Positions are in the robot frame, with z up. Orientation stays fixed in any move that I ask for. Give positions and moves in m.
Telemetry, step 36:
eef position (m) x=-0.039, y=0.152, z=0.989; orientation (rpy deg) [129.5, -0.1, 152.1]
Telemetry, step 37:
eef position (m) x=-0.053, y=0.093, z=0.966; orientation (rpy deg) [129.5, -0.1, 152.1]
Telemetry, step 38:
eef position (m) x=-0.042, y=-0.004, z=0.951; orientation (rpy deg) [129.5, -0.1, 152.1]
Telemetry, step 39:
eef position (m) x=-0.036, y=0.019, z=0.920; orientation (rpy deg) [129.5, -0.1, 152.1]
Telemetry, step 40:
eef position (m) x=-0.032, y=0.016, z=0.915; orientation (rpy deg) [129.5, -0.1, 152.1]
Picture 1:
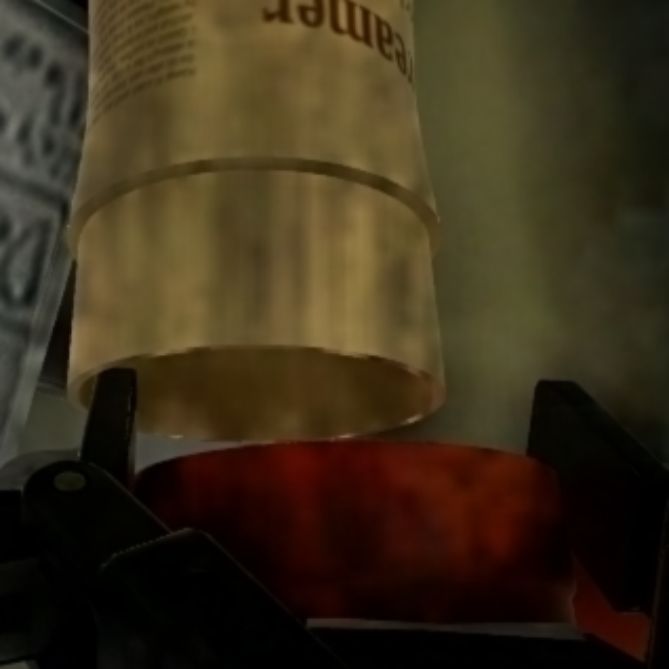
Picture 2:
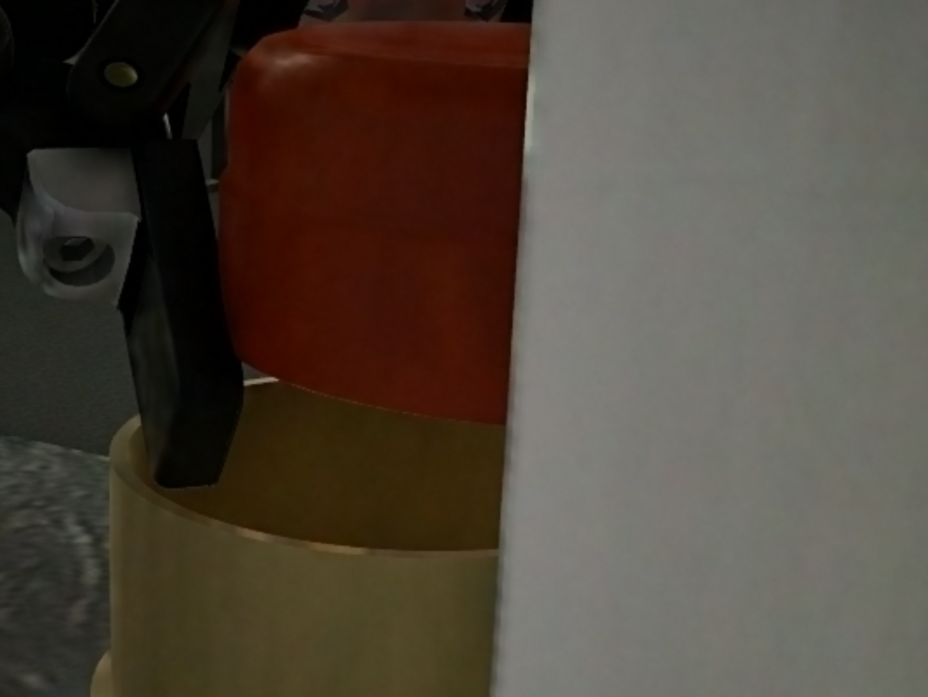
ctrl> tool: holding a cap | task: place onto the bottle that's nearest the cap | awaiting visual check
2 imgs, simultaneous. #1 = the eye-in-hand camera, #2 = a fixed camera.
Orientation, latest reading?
[129.5, -0.1, 152.1]
